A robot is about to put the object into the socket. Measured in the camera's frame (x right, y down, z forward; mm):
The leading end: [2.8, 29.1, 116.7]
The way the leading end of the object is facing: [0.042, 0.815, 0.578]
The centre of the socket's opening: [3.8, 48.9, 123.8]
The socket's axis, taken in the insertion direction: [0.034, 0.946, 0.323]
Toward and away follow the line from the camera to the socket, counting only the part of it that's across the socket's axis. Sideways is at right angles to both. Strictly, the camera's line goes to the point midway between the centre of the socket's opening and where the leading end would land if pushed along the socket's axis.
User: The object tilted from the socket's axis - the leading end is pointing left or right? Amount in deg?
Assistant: 0 degrees

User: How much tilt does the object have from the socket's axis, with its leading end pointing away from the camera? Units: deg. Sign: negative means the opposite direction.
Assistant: 17

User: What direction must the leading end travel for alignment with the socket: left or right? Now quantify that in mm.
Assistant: Right, 0.3 mm
